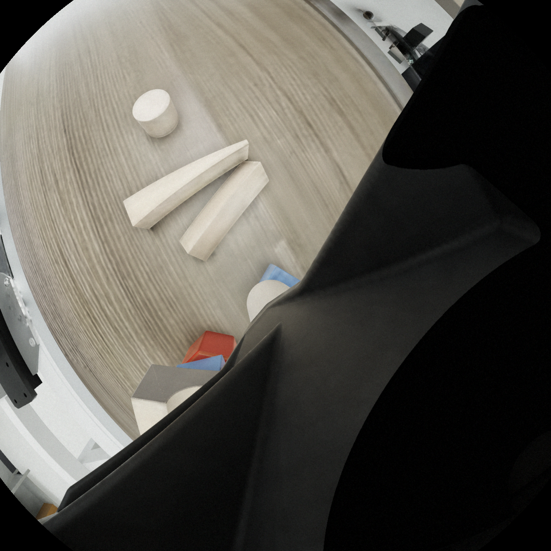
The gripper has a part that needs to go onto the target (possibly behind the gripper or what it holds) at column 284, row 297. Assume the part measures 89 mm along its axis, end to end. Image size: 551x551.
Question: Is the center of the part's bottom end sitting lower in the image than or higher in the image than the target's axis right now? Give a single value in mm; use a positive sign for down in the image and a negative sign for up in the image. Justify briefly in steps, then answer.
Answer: Leading end at [270, 303], target at [284, 297]
Gap along the axis ≈ 2.1 mm
Pushed straight on, it lands at [270, 302]
Its miss has a component of 4.4 px down in the image
Scale that way ≈ 1.57 px/mm
Offset = 4.4 / 1.57 = 2.8 mm
=> 2.8
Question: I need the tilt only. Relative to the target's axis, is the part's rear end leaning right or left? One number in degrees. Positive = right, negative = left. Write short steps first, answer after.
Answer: Leading end at [270, 303]
10 mm back along its center line: [273, 306]
If it were straight, that would be at [272, 307]
The difference has a component of 0.4 px right
At about 1.74 px/mm, that's 0.4 / 1.74 = 0.2 mm
Its rear end leans asin(0.2 / 10) = 1° that way, so its leading end points left
=> 1
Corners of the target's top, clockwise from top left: [276, 265], [315, 289], [291, 327], [252, 305]
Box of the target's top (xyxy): [252, 265, 315, 327]
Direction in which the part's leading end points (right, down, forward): [-0.17, -0.10, 0.98]
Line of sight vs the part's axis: 15°
